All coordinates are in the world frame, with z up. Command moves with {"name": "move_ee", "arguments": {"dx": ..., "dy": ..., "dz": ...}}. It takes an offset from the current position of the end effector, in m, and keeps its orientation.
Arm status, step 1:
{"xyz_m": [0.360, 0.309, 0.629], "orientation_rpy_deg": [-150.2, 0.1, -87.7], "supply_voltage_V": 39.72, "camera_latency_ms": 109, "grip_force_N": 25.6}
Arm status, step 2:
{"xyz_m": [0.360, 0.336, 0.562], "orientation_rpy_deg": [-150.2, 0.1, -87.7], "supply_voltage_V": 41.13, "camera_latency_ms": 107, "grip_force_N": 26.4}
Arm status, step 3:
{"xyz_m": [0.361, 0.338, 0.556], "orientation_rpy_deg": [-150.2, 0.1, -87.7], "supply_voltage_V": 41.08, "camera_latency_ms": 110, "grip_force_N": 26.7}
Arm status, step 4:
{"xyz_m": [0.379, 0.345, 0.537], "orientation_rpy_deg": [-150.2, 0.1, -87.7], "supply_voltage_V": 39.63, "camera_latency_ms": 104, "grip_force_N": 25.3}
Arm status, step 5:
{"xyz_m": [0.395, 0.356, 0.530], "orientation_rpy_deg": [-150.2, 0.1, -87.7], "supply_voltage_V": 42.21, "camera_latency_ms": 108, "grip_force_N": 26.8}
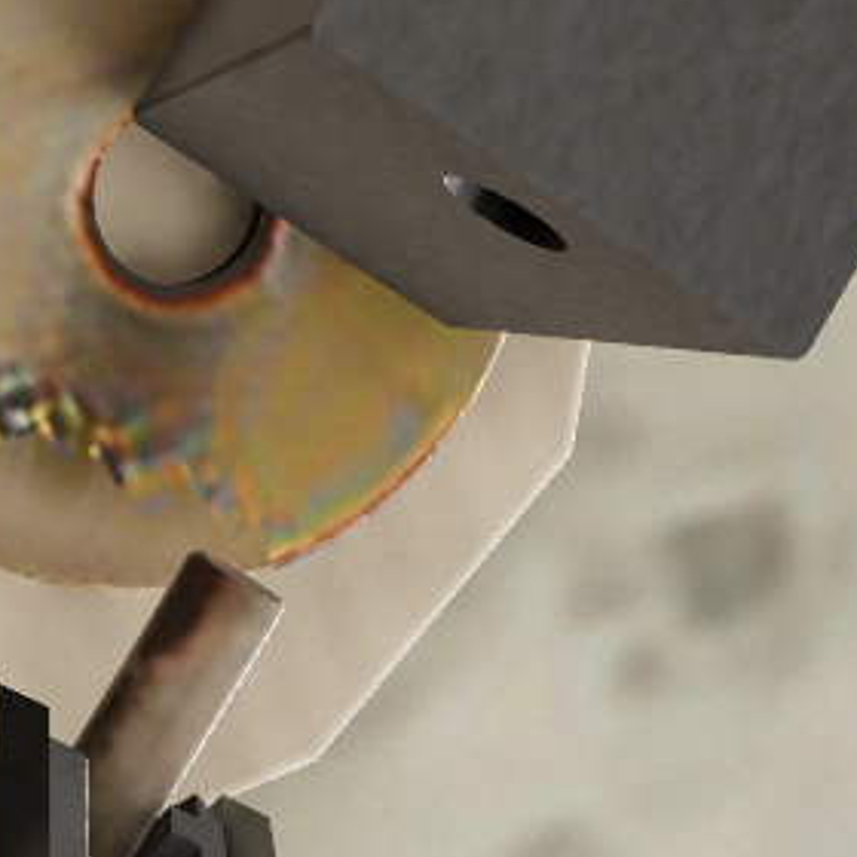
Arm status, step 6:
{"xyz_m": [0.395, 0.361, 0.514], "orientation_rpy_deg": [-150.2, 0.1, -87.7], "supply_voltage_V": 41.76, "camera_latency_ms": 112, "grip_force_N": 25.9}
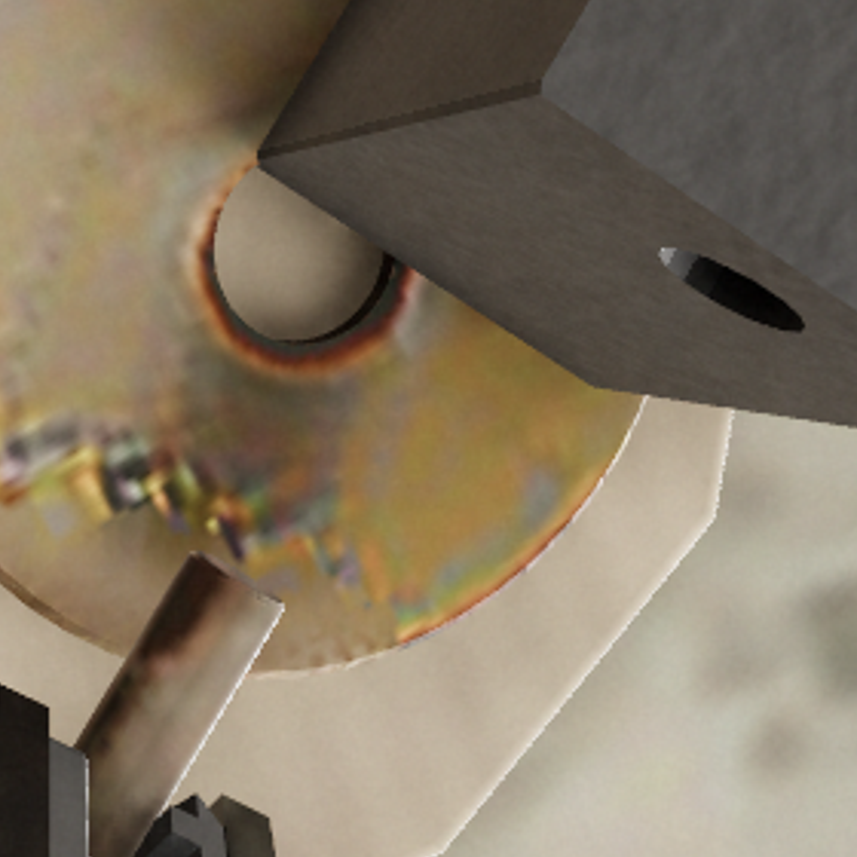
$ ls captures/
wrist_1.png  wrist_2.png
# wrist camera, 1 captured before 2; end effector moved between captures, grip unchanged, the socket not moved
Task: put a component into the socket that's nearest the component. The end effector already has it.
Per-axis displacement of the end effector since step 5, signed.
[0.000, 0.005, -0.016]
